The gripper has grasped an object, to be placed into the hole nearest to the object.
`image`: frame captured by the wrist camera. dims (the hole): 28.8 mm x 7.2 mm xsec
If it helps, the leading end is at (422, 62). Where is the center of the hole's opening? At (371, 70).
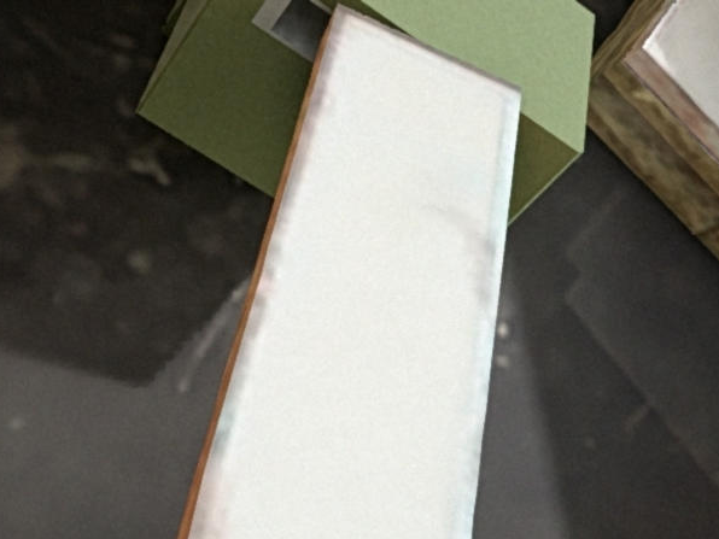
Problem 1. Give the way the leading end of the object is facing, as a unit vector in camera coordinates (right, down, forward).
[0.13, -0.75, 0.64]
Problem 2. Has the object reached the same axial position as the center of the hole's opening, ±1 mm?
Yes
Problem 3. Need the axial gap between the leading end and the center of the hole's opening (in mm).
0.6 mm
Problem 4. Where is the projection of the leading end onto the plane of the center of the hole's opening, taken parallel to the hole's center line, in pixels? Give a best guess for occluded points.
(422, 60)
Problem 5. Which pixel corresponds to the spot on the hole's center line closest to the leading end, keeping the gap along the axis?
(370, 72)
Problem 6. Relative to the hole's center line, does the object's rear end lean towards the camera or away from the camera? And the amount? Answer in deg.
Away, 0.7°
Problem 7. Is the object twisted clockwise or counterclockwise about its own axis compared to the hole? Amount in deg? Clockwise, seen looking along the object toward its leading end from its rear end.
Counterclockwise, 10.5°
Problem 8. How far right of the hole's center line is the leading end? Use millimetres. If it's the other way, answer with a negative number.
6.6
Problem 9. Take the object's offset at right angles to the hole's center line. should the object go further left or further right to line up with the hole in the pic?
further left
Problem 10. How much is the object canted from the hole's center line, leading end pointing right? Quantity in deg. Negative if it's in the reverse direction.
-1.1
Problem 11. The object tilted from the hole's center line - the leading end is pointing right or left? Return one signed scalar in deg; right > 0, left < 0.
-1.1
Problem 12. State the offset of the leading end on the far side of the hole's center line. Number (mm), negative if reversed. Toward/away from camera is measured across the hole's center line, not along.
-3.7
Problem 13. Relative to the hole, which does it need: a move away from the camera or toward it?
away
